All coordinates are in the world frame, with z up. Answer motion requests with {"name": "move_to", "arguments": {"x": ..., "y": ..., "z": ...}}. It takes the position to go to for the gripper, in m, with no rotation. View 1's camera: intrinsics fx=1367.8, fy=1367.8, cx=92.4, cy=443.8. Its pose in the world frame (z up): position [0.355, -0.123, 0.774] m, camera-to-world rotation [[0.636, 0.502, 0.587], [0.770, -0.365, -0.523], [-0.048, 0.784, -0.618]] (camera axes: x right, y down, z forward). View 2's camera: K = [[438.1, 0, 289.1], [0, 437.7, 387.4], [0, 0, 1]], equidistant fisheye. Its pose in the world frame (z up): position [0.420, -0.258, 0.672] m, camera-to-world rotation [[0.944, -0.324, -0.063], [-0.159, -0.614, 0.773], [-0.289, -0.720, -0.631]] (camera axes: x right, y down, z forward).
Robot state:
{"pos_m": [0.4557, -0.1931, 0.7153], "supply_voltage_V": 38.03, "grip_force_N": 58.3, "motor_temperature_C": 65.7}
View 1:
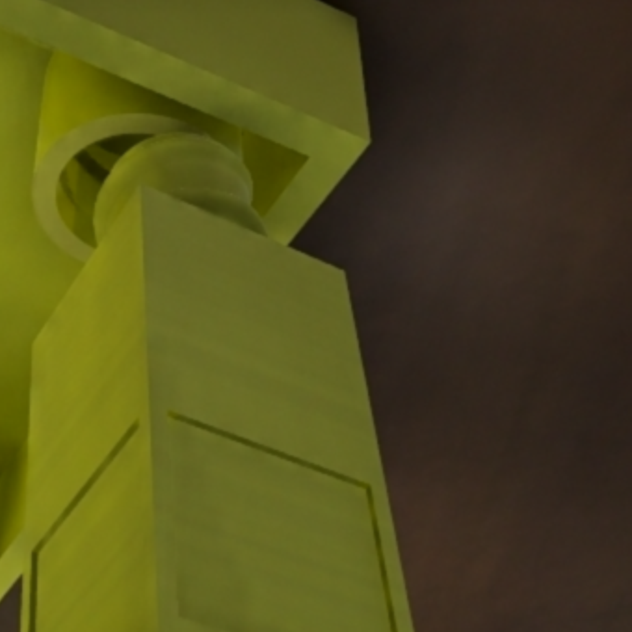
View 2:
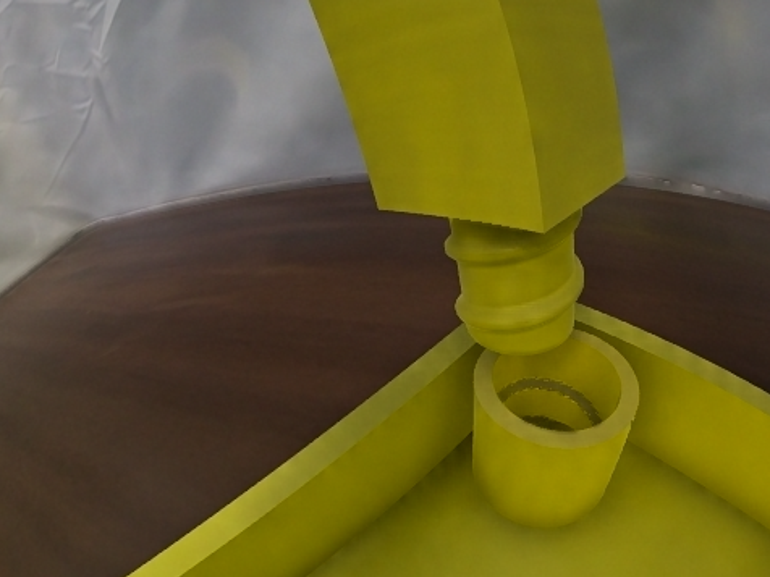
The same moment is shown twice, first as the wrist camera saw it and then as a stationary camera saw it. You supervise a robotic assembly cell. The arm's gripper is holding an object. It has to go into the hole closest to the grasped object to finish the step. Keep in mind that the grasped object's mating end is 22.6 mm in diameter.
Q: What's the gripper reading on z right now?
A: 0.7153 m
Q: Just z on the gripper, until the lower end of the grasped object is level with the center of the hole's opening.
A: {"name": "move_to", "arguments": {"x": 0.4557, "y": -0.1931, "z": 0.7083}}
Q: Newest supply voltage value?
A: 38.03 V
